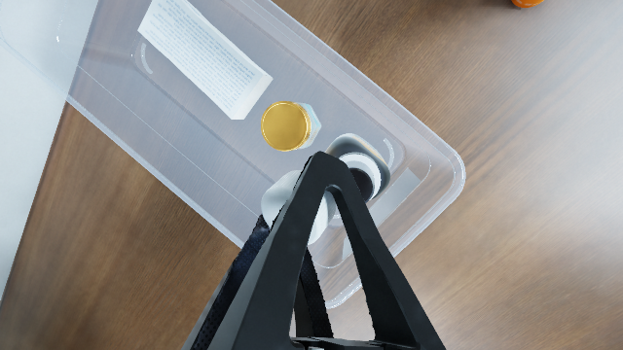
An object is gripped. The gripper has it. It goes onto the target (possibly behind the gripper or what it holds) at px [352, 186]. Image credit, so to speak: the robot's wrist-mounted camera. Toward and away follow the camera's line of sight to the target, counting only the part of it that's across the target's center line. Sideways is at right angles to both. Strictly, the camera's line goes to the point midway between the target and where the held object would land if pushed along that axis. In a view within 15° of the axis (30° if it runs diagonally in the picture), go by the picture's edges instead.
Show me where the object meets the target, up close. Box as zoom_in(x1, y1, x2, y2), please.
zoom_in(200, 110, 390, 300)
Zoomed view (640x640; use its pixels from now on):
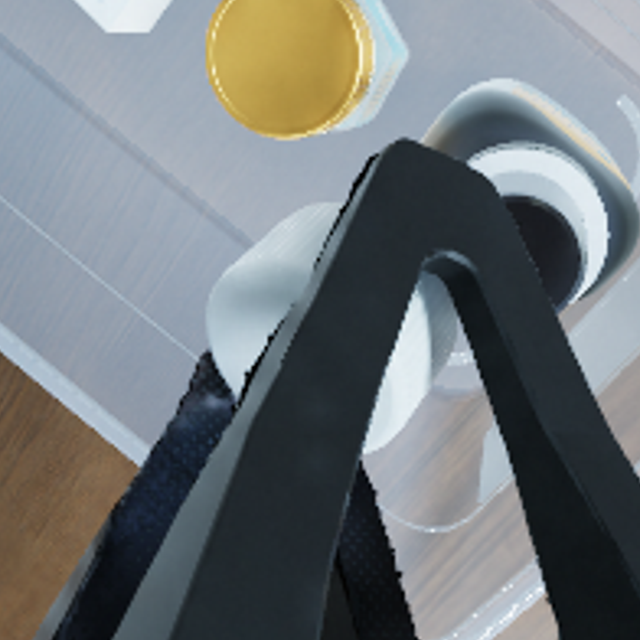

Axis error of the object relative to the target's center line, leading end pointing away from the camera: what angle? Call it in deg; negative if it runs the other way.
-21.8

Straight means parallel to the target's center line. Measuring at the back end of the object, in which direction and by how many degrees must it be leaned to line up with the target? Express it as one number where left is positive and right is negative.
-7.9°

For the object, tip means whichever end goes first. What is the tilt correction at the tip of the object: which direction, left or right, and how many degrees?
Left, 7.9°

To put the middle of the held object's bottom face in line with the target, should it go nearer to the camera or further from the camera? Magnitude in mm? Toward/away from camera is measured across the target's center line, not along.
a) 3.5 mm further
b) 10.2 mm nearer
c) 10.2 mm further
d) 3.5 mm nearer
b

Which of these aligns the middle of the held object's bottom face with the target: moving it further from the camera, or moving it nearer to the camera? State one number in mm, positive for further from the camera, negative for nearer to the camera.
-10.2

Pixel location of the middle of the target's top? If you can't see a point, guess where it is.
(514, 258)

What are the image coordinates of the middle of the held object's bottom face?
(359, 297)

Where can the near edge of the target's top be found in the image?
(546, 194)

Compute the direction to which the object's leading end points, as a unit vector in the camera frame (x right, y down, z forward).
[0.46, -0.46, 0.76]

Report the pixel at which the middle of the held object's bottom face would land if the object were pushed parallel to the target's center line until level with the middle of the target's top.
(383, 265)

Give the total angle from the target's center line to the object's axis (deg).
23.1
